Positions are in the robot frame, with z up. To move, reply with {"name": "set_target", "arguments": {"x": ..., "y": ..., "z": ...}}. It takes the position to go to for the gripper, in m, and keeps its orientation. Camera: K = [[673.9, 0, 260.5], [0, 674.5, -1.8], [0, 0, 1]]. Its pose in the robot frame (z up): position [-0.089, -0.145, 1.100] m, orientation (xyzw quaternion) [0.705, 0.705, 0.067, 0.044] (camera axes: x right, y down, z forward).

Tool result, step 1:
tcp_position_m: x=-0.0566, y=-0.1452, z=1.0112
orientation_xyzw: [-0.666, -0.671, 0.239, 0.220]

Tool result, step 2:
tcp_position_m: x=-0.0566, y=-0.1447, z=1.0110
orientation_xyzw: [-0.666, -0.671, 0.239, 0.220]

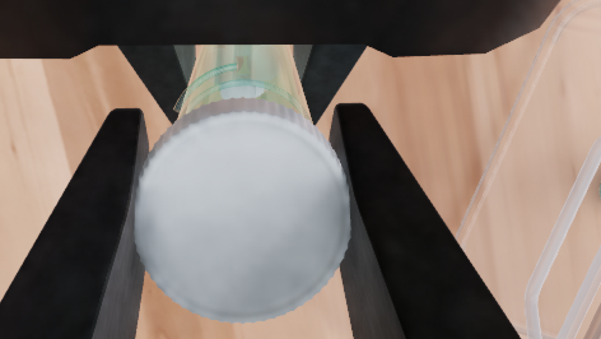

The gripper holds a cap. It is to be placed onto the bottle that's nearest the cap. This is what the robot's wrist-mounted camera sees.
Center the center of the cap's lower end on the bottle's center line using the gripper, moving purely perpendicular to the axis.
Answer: {"name": "set_target", "arguments": {"x": -0.0551, "y": -0.1443, "z": 1.0110}}

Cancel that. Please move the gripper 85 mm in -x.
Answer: {"name": "set_target", "arguments": {"x": -0.1416, "y": -0.1447, "z": 1.0110}}
